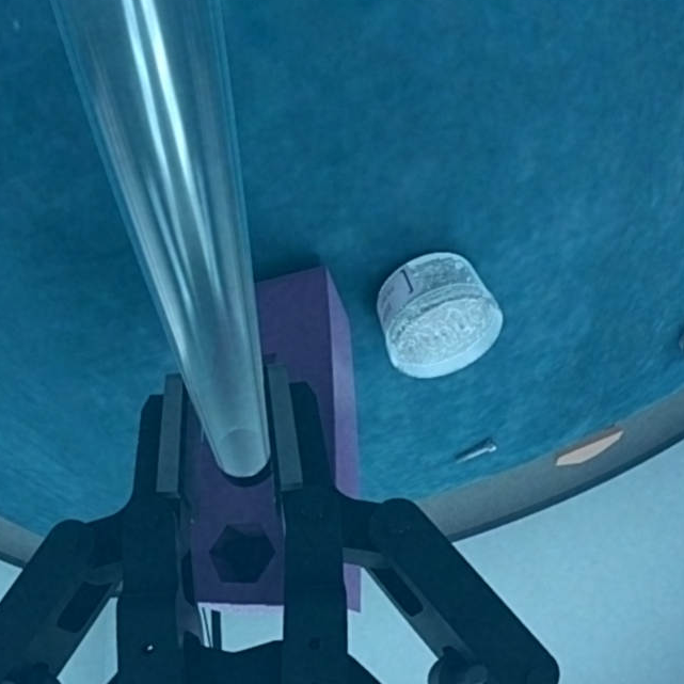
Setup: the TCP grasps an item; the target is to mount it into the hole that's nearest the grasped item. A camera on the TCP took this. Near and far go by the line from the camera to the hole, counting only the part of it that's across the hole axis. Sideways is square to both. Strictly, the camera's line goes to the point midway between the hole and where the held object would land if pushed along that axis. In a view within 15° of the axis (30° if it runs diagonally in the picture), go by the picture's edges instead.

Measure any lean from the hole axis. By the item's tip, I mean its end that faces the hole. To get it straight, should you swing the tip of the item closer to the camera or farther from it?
closer
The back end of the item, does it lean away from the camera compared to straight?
No
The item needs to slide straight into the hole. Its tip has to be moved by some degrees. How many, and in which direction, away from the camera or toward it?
17 degrees, toward the camera.
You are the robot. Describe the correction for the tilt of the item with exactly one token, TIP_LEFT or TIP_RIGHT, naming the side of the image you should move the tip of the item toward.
TIP_RIGHT
